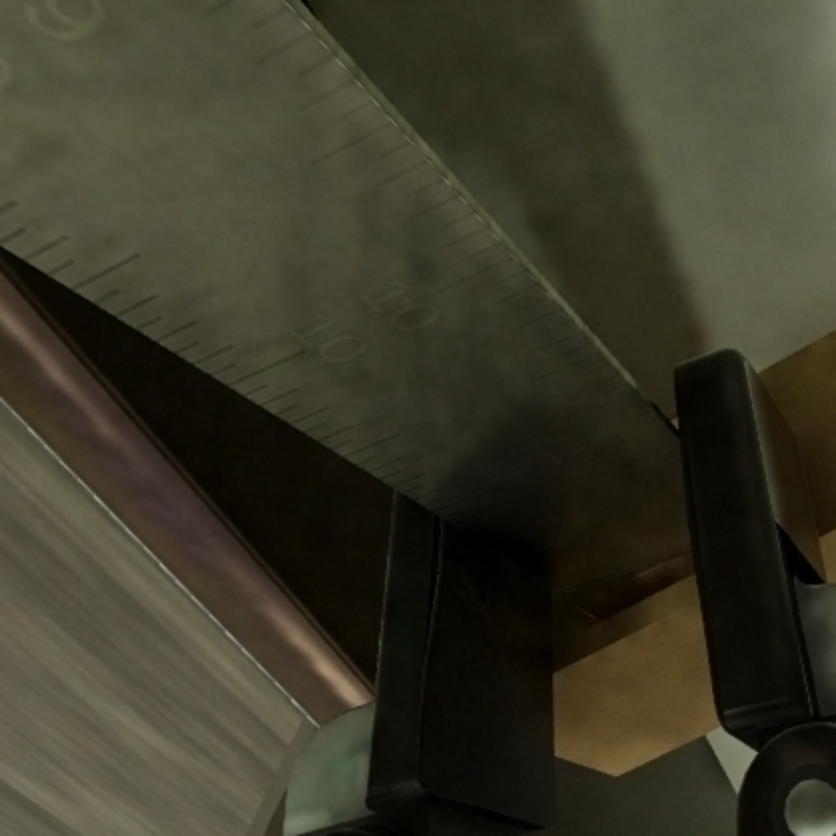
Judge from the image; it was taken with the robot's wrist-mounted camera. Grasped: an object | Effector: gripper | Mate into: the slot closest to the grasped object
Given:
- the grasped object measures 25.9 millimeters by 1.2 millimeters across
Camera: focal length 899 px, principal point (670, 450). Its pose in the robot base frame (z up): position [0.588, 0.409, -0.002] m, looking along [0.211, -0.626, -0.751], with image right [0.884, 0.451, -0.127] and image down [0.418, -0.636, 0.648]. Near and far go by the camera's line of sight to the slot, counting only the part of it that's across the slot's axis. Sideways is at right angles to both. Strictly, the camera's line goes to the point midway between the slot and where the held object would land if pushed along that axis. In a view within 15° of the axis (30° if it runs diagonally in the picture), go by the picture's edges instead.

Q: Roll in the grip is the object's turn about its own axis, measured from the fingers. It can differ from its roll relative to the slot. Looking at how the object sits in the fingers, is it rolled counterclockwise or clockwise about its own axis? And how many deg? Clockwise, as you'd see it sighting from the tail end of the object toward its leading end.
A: Counterclockwise, 1.4 degrees

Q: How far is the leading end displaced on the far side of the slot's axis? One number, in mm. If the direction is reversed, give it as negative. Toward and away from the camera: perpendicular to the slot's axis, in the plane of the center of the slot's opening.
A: 2.1

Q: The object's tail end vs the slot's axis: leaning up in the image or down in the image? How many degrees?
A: Down, 0.1 degrees

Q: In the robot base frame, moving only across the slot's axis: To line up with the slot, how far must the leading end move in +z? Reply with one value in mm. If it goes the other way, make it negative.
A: 0.9

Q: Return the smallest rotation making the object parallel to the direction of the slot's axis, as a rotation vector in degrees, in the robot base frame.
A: [0, -1, 0]

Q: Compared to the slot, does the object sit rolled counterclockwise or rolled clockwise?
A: Clockwise

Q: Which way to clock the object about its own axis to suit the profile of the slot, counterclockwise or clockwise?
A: Counterclockwise

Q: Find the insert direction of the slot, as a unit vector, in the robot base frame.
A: [0.72, -0.59, -0.36]

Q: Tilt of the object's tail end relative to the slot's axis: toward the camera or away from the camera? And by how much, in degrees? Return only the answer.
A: Toward, 0.7 degrees

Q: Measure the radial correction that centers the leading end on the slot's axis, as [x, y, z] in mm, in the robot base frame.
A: [1.6, 1.4, 0.9]
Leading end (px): (659, 559)
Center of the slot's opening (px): (679, 567)
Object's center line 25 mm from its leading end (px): (551, 471)
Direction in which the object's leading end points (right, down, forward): [0.41, 0.44, 0.80]
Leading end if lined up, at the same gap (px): (675, 563)
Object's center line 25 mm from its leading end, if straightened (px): (550, 469)
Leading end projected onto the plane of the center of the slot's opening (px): (663, 562)
